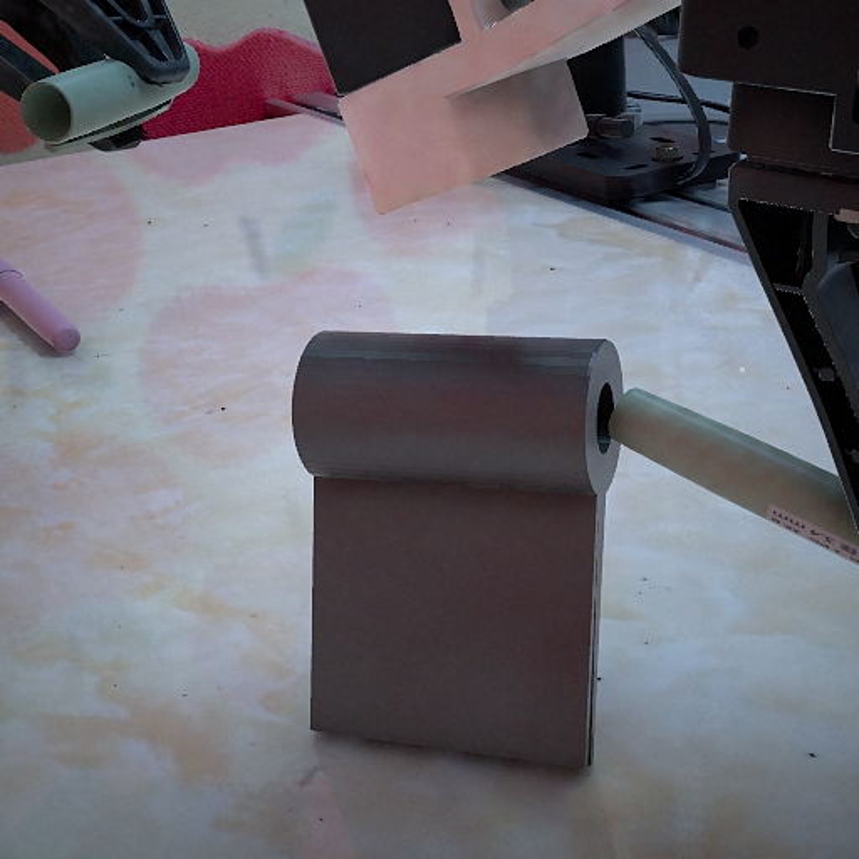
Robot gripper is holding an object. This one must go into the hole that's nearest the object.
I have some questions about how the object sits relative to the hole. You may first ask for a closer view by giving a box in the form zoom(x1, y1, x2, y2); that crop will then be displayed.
zoom(510, 230, 840, 560)
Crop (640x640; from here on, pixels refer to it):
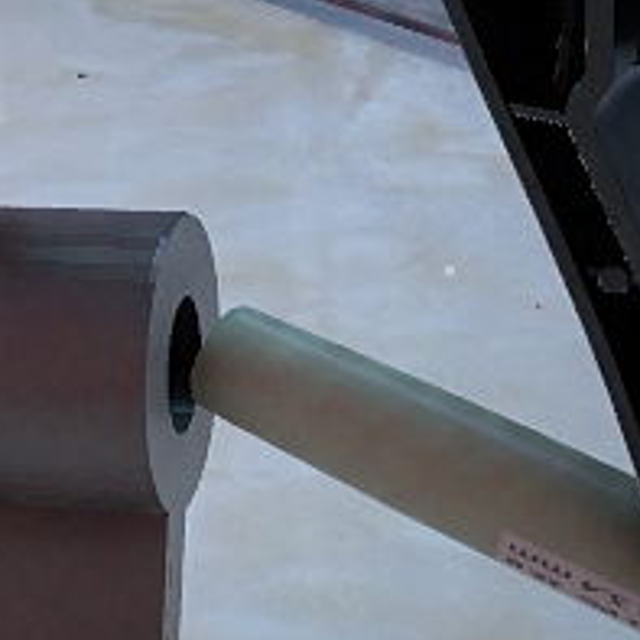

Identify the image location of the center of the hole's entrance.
[184, 364]

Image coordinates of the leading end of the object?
[210, 350]

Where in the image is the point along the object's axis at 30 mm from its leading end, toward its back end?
[523, 500]

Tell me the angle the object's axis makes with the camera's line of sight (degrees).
74 degrees

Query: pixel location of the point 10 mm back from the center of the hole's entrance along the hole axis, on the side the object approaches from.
[296, 370]

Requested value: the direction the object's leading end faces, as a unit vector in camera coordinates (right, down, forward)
[-0.82, -0.42, 0.38]

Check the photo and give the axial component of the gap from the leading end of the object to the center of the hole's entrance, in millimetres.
2.7 mm

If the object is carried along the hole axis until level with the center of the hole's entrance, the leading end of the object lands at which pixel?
[181, 348]

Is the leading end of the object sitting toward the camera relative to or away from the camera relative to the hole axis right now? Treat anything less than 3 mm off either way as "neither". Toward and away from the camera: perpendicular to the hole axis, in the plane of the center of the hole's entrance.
neither

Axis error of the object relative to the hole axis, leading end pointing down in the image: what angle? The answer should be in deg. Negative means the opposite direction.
-22

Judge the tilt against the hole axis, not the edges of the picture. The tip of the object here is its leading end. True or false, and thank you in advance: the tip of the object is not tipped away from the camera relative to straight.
False

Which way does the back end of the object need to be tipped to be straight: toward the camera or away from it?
The back end needs to be tipped away from the camera.
